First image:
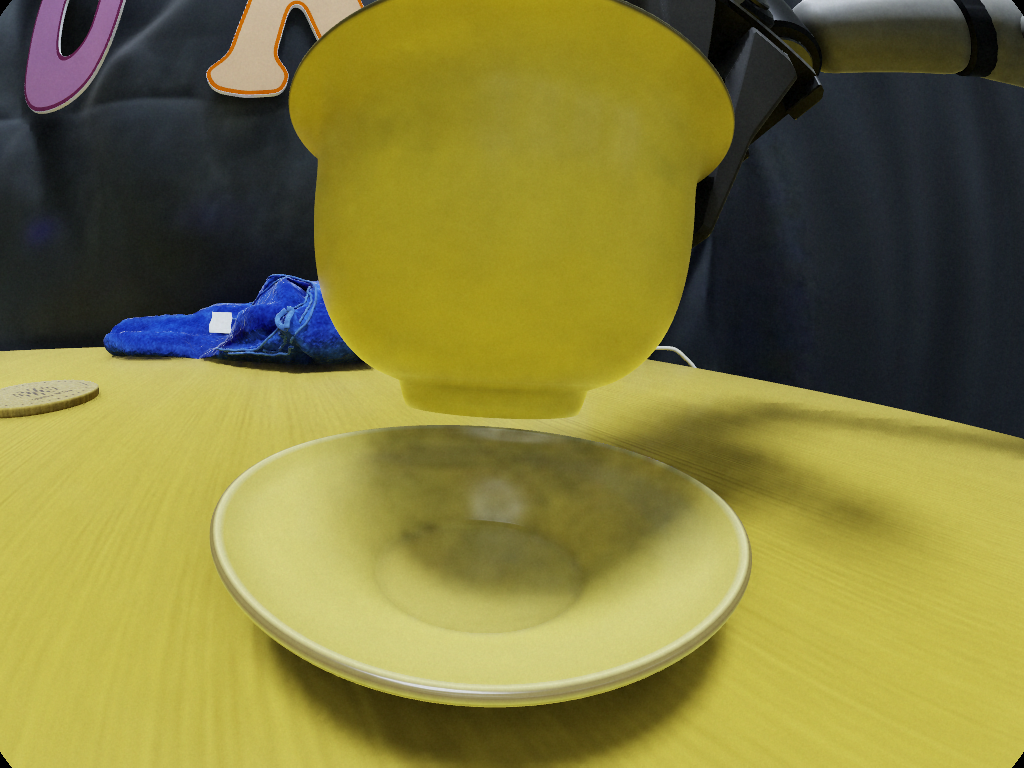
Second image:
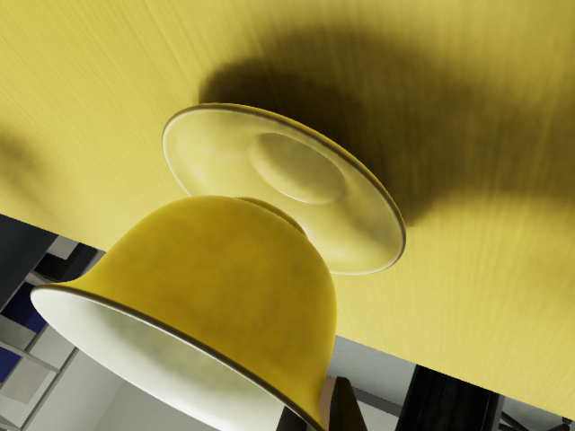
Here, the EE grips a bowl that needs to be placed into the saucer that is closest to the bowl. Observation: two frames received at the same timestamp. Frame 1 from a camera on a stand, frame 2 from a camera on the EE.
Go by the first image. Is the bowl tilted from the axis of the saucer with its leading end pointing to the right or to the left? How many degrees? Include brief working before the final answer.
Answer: Leading end at (491, 408)
50 mm back along its center line: (510, 163)
If it were straight, that would be at (509, 152)
The difference has a component of 1.4 px to the right
At about 5.03 px/mm, that's 1.4 / 5.03 = 0.3 mm
Its tail end leans asin(0.3 / 50) = 0° that way
So: 0°

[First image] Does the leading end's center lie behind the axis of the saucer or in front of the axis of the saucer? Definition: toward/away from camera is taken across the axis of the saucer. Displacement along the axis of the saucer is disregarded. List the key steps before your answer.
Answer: The first image: leading end at (491, 408), saucer at (483, 490)
The second image: leading end at (264, 229), saucer at (276, 205)
Let g be the gap along the axis, d the offset away from the first image's camera, and s the offset to the right in the first image
s ≈ 0.5 mm
In the first image it looks 15.7 mm out along the axis: 0.92 g + 0.39 d = 15.7
In the second image it looks 9.1 mm out along the axis: 0.9 g - 0.44 d - 0.02 s = 9.1
Solving: g = 13.8 mm, d = 7.6 mm
So: behind

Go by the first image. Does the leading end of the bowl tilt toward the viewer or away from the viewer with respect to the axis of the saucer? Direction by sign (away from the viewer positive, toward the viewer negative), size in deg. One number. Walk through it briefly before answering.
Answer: If it were straight, the bowl would be seen about 78° from end-on
It's seen about 84° from end-on
Its tail end leans 84 - 78 = 6° away from the viewer, so its leading end points toward the viewer
So: -6

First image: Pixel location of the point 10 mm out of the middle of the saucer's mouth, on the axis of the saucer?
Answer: (486, 438)

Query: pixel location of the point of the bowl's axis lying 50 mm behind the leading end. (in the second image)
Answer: (190, 364)

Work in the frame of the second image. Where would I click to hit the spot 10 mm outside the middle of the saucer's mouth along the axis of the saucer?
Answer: (264, 227)

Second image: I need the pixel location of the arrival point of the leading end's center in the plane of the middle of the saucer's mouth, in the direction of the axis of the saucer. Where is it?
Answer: (281, 197)

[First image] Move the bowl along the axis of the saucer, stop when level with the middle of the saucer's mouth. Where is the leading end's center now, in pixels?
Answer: (487, 476)

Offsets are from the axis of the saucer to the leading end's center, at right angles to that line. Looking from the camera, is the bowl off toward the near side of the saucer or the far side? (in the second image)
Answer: Near side

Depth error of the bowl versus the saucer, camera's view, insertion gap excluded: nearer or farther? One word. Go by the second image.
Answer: nearer

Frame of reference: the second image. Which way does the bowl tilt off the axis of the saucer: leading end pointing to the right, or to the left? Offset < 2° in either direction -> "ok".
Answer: ok

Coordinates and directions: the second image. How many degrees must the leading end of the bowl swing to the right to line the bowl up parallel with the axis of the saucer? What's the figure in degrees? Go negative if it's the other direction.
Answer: 0
